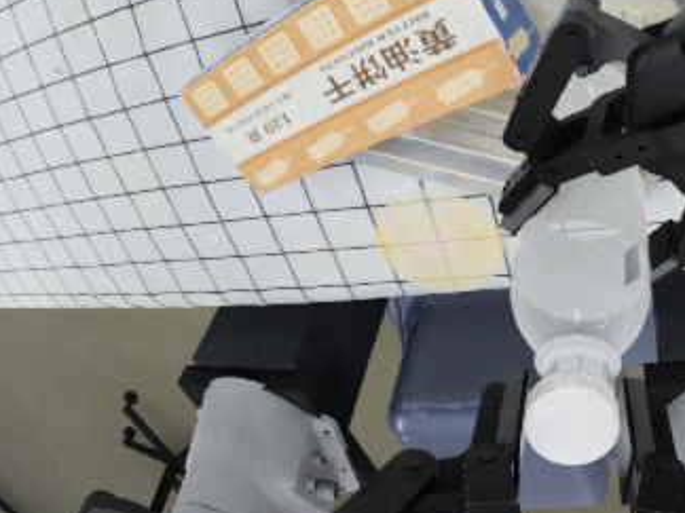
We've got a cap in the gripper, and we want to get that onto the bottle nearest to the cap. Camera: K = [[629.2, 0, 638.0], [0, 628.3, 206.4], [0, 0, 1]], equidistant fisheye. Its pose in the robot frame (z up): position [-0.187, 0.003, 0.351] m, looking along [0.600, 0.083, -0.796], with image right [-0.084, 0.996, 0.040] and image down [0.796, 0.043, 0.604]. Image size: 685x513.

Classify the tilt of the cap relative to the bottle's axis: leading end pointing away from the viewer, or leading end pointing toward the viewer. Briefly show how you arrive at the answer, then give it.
If it were straight, the cap would be seen about 56° from end-on
It's seen about 32° from end-on
Its back end leans 56 - 32 = 24° toward the viewer, so its leading end points away from the viewer
Answer: Away
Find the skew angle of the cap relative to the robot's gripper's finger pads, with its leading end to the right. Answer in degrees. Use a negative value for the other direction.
0
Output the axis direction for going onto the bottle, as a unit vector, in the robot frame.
[0.00, 0.00, -1.00]
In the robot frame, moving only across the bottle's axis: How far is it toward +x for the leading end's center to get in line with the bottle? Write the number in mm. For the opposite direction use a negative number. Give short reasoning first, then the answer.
Move to the right ≈ 2.3 mm, along [0.01, 1.00, 0.00]
Move away from the viewer ≈ 7.1 mm, along [1.00, -0.01, 0.00]
x: 2.3 × 0.01 + 7.1 × 1.0 = 7.1 mm
Answer: 7.1
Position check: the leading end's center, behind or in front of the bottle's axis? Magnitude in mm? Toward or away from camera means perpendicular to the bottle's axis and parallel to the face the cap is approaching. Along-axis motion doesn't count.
7.1 mm in front
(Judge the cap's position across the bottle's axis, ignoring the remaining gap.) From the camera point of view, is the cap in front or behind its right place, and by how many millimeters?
In front, 7.1 mm
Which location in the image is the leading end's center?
[572, 408]
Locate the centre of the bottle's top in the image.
[579, 392]
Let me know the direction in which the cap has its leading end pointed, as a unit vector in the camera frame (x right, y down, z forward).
[-0.09, -0.24, 0.97]
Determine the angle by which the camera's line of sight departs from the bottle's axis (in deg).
54
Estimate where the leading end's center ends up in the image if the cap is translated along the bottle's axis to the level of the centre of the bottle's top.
[573, 379]
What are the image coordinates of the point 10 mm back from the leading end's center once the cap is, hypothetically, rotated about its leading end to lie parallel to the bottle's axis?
[571, 434]
